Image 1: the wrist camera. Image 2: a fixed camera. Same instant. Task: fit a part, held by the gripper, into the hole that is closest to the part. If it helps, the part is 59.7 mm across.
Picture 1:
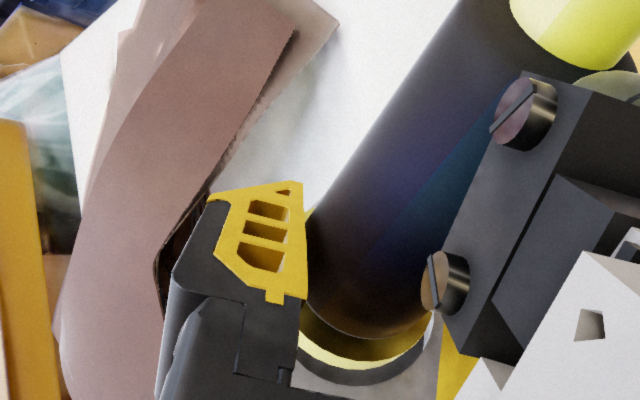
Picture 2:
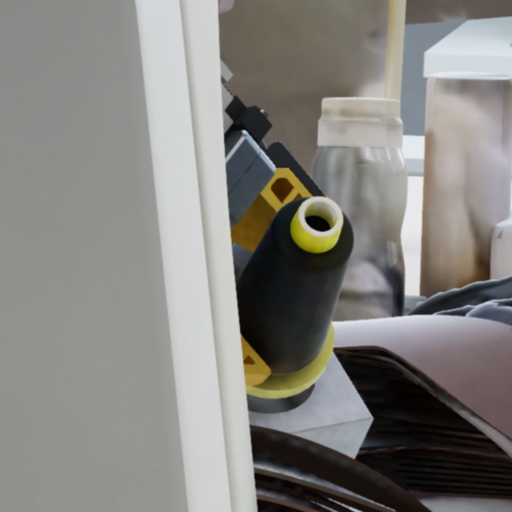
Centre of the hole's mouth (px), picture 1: (354, 304)
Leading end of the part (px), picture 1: (348, 285)
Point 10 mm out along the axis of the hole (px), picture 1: (354, 294)
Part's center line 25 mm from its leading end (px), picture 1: (374, 254)
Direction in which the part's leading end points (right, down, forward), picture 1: [-0.29, 0.54, 0.79]
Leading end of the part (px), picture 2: (267, 339)
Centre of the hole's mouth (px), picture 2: (253, 364)
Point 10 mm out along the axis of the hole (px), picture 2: (259, 350)
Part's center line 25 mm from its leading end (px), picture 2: (277, 316)
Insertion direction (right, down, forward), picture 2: [-0.27, 0.66, 0.70]
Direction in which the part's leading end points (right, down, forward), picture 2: [-0.16, 0.41, 0.90]
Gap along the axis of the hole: 0.0162 m
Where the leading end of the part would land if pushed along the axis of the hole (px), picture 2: (257, 362)
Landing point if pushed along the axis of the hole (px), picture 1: (348, 301)
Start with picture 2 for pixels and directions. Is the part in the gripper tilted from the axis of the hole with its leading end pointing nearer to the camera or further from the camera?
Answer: Further
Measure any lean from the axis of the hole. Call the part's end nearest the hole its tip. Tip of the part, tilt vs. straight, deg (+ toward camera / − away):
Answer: -20°
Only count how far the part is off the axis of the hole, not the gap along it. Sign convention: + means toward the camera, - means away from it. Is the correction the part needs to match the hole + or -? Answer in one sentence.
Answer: The correction is +.
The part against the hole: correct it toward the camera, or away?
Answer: toward the camera
